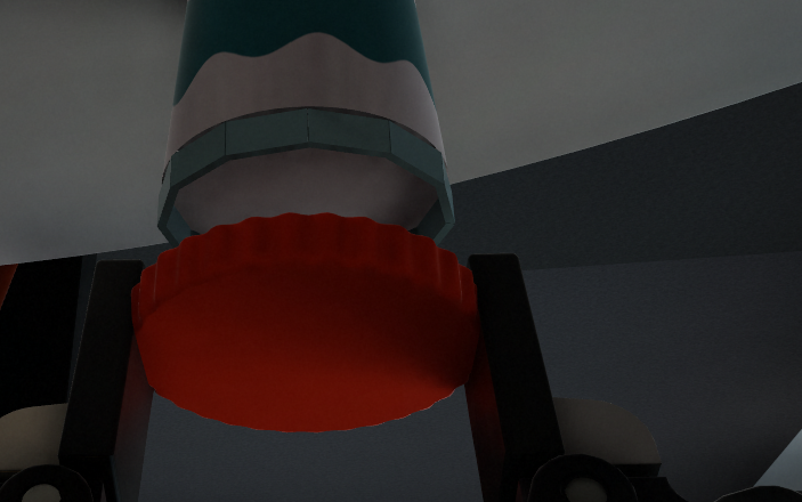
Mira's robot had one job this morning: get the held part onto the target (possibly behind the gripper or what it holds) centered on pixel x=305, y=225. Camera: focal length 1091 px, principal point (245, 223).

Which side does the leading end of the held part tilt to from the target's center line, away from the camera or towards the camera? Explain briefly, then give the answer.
Leading end at (304, 312)
10 mm back along its center line: (305, 372)
If it were straight, that would be at (305, 375)
The difference has a component of 2.7 px towards the camera
At about 2.62 px/mm, that's 2.7 / 2.62 = 1.0 mm
Its tail end leans asin(1.0 / 10) = 6° that way, so its leading end points away from the camera
So: away
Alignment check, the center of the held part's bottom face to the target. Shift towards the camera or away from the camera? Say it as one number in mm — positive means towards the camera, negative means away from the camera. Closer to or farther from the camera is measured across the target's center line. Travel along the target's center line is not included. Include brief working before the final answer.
Leading end at (304, 312), target at (305, 225)
Gap along the axis ≈ 14.7 mm
Pushed straight on, it lands at (302, 226)
Its miss has a component of 0.9 px away from the camera
Scale that way ≈ 3.18 px/mm
Offset = 0.9 / 3.18 = 0.3 mm
So: 0.3
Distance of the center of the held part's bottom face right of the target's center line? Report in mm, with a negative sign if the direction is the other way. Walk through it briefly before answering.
Leading end at (304, 312), target at (305, 225)
Gap along the axis ≈ 14.7 mm
Pushed straight on, it lands at (302, 226)
Its miss has a component of 3.3 px left
Scale that way ≈ 6.46 px/mm
Offset = 3.3 / 6.46 = 0.5 mm
So: -0.5
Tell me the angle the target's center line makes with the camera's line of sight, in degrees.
60 deg
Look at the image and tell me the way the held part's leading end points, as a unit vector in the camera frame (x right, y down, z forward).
[0.02, -0.81, 0.58]
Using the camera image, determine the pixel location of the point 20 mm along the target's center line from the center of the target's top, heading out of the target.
(308, 344)
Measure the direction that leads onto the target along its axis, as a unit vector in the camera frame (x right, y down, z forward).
[0.01, -0.87, 0.50]
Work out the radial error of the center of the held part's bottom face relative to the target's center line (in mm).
0.6 mm
